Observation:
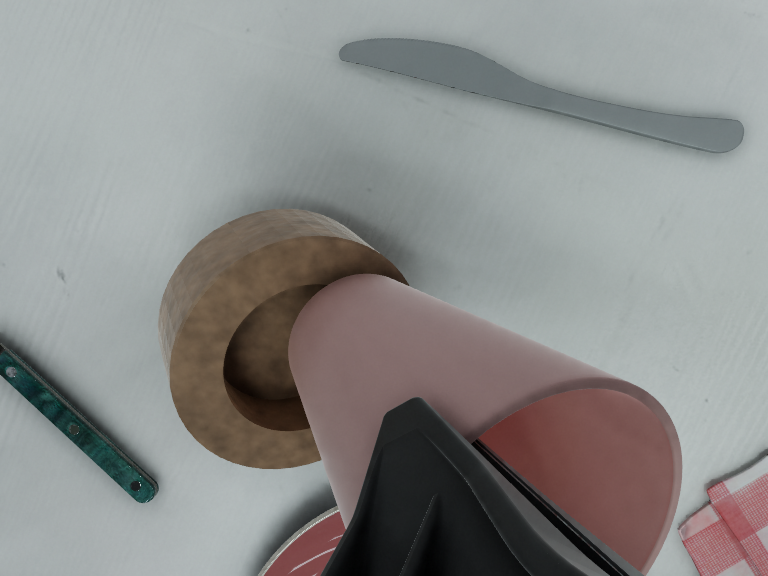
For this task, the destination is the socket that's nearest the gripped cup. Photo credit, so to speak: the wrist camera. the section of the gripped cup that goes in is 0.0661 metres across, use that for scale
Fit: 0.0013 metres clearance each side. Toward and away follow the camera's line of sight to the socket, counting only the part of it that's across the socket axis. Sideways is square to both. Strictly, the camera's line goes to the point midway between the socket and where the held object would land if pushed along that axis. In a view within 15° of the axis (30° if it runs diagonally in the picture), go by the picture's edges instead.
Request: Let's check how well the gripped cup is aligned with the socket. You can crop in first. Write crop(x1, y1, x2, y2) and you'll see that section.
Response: crop(110, 146, 540, 576)
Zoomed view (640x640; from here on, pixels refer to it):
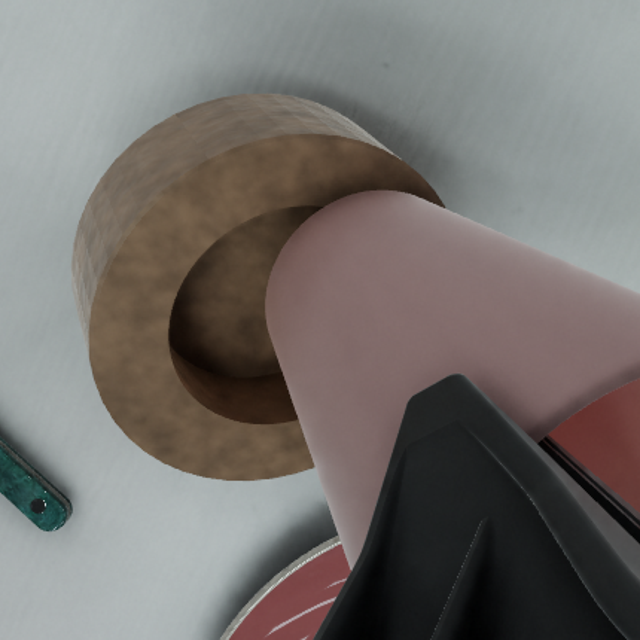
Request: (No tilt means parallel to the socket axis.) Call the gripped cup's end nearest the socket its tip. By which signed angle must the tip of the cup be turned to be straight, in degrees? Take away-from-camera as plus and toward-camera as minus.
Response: -4°
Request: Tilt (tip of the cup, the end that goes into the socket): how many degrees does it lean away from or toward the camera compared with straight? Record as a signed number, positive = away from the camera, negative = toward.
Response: 4°
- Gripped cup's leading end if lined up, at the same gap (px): (297, 326)
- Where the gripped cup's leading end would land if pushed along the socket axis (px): (362, 284)
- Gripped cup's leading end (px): (368, 290)
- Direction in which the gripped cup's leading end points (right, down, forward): [-0.40, -0.31, 0.87]
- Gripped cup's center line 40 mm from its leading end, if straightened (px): (430, 362)
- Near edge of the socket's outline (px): (223, 235)
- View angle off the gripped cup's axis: 32°
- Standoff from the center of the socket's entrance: 4.2 mm
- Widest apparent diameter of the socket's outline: 248 px
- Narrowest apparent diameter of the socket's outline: 202 px
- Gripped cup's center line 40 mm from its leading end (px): (426, 353)
